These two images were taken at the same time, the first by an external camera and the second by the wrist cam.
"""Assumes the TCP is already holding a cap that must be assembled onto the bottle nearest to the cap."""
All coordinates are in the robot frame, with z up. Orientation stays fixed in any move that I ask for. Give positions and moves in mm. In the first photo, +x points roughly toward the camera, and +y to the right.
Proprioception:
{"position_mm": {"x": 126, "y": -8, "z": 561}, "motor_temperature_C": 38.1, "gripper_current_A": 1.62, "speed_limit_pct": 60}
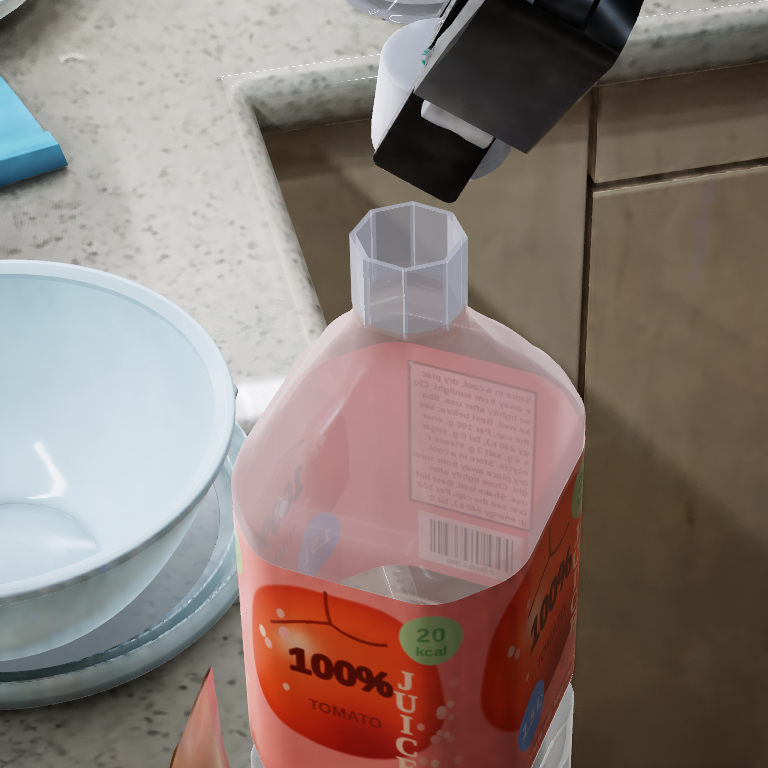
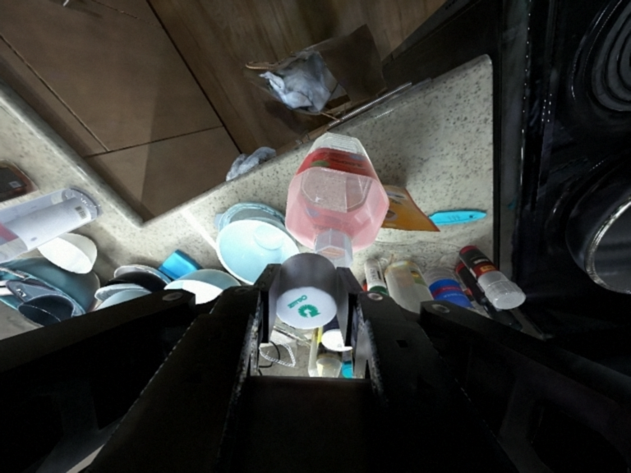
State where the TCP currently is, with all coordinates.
{"x": 126, "y": -8, "z": 561}
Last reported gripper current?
1.62 A
